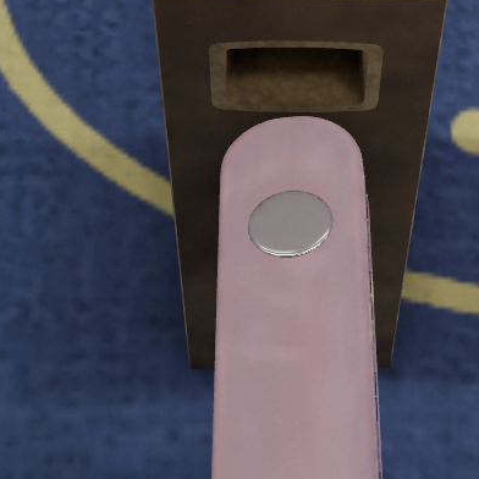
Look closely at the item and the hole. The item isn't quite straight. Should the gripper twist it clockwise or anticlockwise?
clockwise
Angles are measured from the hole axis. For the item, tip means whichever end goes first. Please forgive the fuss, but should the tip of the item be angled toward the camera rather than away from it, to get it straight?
Yes
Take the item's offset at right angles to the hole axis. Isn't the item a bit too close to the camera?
Yes
